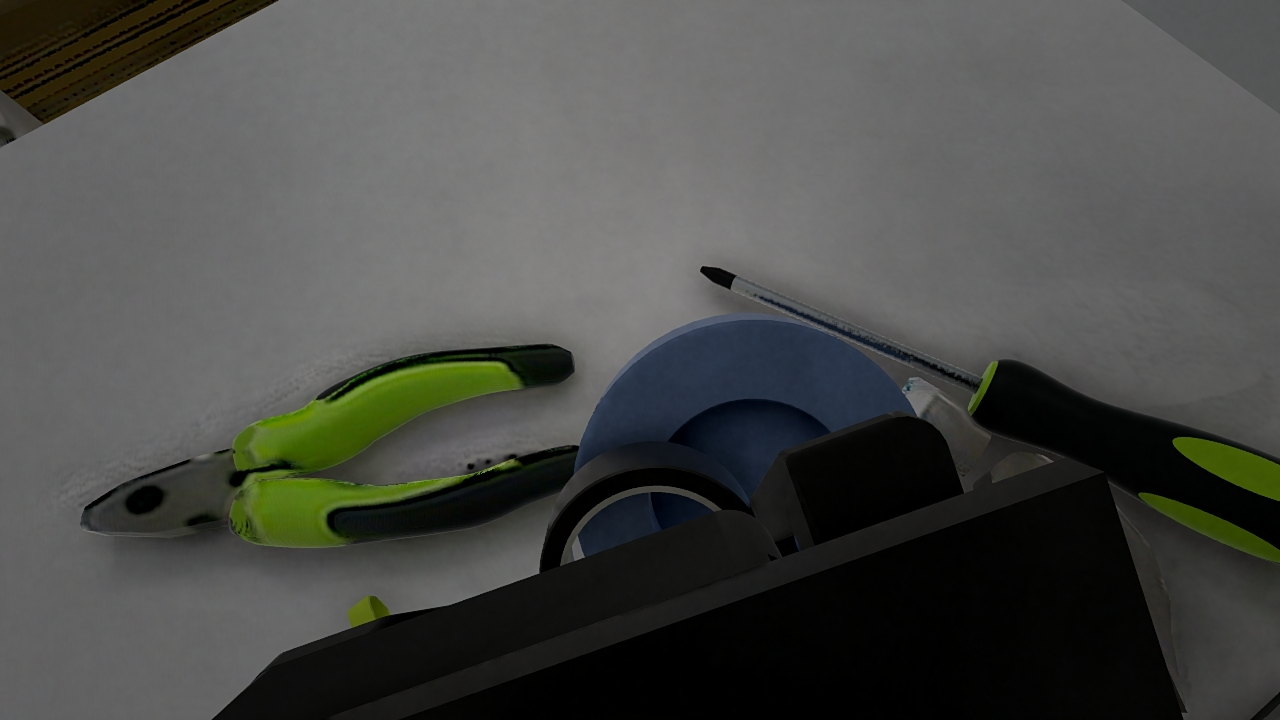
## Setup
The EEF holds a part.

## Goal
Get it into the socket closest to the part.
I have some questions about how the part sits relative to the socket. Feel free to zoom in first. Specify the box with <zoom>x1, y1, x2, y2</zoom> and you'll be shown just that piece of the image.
<zoom>330, 10, 1040, 720</zoom>
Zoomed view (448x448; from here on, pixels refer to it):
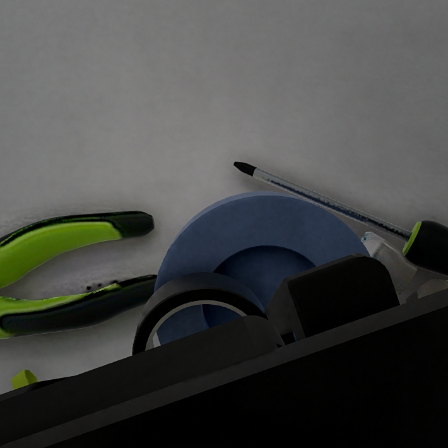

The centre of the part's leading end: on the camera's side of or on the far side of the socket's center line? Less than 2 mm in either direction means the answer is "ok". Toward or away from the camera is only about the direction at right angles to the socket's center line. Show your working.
Leading end at x=203, y=335, socket at x=266, y=309
Gap along the axis ≈ 6.5 mm
Pushed straight in, it lands at x=203, y=328
Its miss has a component of 13.4 px away from the camera
Scale that way ≈ 2.4 px/mm
Offset = 13.4 / 2.4 = 5.6 mm
=> Far side

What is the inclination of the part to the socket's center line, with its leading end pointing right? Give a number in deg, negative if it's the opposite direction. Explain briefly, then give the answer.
Leading end at x=203, y=335
10 mm back along its center line: x=204, y=346
If it were straight, that would be at x=202, y=346
The difference has a component of 1.8 px right
At about 2.73 px/mm, that's 1.8 / 2.73 = 0.7 mm
Its tail end leans asin(0.7 / 10) = 4° that way, so its leading end points left
=> -4

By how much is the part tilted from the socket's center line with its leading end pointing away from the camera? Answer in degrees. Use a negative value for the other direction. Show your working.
Leading end at x=203, y=335
10 mm back along its center line: x=204, y=346
If it were straight, that would be at x=202, y=346
The difference has a component of 1.1 px away from the camera
At about 2.6 px/mm, that's 1.1 / 2.6 = 0.4 mm
Its tail end leans asin(0.4 / 10) = 2° that way, so its leading end points towards the camera
=> -2
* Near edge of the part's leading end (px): x=195, y=272
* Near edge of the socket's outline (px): x=260, y=245
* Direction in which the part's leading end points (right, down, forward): [-0.02, -0.19, 0.98]
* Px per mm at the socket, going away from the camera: 2.4
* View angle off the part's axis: 25°
